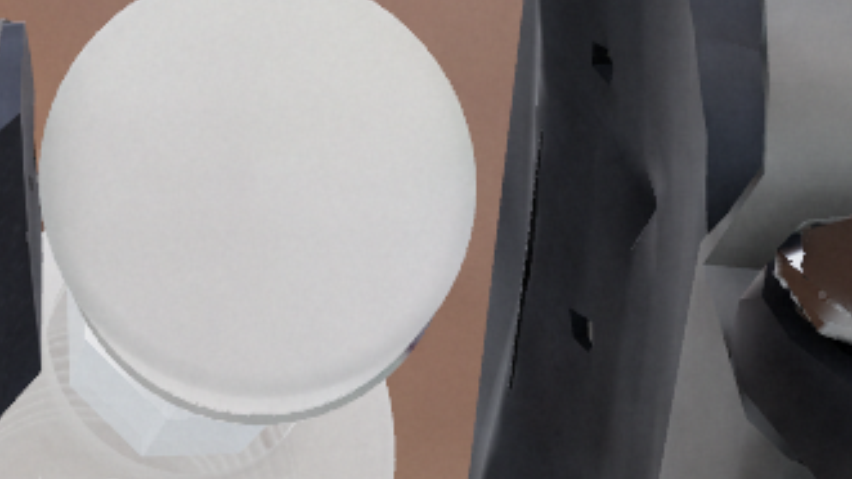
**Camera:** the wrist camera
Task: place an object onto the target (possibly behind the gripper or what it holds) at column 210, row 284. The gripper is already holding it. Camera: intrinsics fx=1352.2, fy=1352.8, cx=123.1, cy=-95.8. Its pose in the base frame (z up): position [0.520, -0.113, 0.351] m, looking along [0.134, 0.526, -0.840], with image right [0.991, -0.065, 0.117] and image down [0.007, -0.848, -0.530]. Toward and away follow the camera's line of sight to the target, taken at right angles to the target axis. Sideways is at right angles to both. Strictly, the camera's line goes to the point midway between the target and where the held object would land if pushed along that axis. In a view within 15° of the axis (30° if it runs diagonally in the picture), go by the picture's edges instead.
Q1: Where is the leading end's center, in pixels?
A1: (253, 218)
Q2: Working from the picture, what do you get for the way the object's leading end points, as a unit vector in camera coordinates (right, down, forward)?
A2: [0.09, 0.41, 0.91]
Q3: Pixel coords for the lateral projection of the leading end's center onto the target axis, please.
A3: (250, 217)
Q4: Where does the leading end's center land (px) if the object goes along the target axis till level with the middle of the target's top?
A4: (213, 285)
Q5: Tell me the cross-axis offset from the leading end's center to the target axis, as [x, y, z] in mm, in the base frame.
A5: [-0.2, 0.1, 0.0]
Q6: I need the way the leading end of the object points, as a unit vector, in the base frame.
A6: [0.22, 0.13, -0.97]
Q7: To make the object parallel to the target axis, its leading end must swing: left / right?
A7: Left
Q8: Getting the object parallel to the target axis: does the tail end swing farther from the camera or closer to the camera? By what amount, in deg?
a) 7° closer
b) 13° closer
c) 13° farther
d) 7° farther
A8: c
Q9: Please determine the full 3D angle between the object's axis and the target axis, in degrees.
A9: 15°
